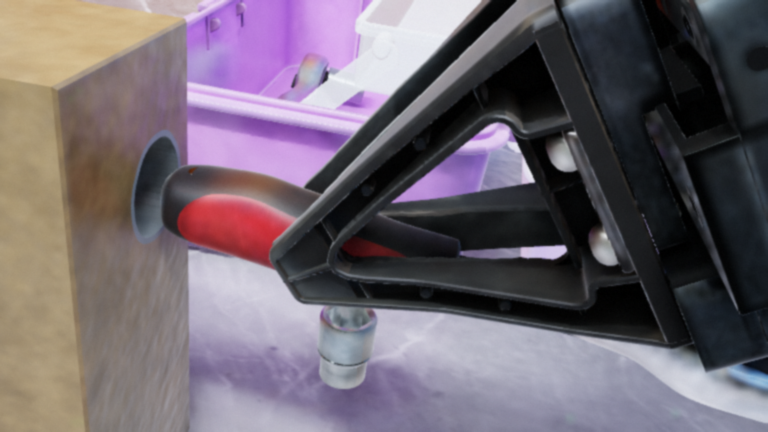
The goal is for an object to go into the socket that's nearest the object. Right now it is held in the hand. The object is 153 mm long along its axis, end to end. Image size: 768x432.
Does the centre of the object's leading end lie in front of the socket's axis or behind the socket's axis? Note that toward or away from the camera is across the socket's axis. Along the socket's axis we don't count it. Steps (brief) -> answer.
Leading end at (166, 192), socket at (157, 187)
Gap along the axis ≈ 0.9 mm
Pushed straight in, it lands at (162, 192)
Its miss has a component of 5.5 px away from the viewer
Scale that way ≈ 1.73 px/mm
Offset = 5.5 / 1.73 = 3.2 mm
Final answer: Behind
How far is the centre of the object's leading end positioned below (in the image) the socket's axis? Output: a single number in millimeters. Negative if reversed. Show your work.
Leading end at (166, 192), socket at (157, 187)
Gap along the axis ≈ 0.9 mm
Pushed straight in, it lands at (162, 192)
Its miss has a component of 3.6 px toward the bottom of the picture
Scale that way ≈ 4.38 px/mm
Offset = 3.6 / 4.38 = 0.8 mm
Final answer: 0.8
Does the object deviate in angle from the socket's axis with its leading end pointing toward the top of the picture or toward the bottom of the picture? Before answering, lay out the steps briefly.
Leading end at (166, 192)
50 mm back along its center line: (374, 253)
If it were straight, that would be at (378, 232)
The difference has a component of 21.7 px toward the bottom of the picture
At about 4.43 px/mm, that's 21.7 / 4.43 = 4.9 mm
Its rear end leans asin(4.9 / 50) = 6° that way, so its leading end points toward the top of the picture
Final answer: Up
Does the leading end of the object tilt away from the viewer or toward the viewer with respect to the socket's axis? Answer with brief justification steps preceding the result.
If it were straight, the object would be seen about 68° from end-on
It's seen about 71° from end-on
Its rear end leans 71 - 68 = 3° away from the viewer, so its leading end points toward the viewer
Final answer: Toward
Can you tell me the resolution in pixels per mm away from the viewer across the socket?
1.8
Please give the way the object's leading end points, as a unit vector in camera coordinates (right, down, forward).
[-0.96, -0.28, 0.04]
